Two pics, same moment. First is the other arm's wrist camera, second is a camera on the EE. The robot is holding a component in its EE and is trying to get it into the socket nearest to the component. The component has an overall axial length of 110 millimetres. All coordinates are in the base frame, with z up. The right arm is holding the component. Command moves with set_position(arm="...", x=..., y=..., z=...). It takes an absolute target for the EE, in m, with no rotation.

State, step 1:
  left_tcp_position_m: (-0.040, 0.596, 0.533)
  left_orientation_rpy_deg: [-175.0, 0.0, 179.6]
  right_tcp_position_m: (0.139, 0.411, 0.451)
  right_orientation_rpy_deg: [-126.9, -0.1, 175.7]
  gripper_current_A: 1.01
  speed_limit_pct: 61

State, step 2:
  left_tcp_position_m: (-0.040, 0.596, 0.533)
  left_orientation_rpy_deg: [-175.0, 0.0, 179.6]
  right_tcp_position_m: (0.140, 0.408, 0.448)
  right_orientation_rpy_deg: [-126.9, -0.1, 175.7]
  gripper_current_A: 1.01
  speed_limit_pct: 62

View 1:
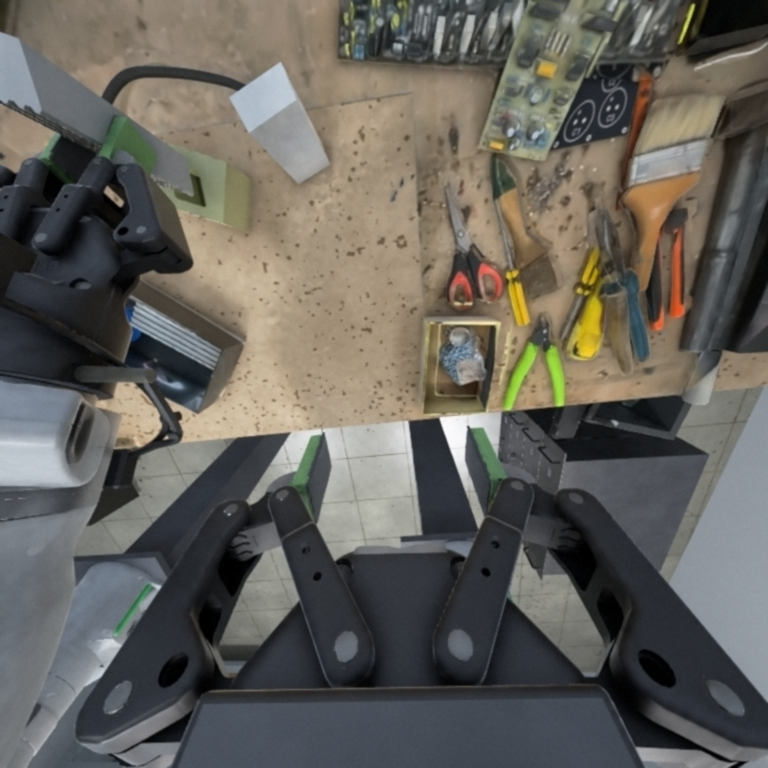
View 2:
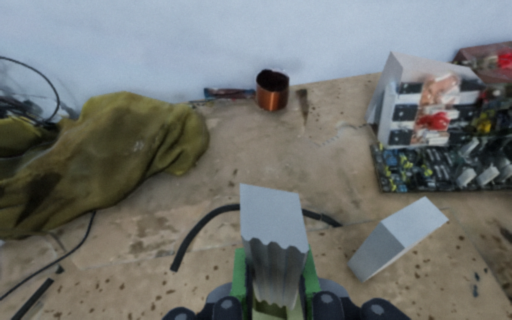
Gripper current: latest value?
1.01 A
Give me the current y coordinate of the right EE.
0.408
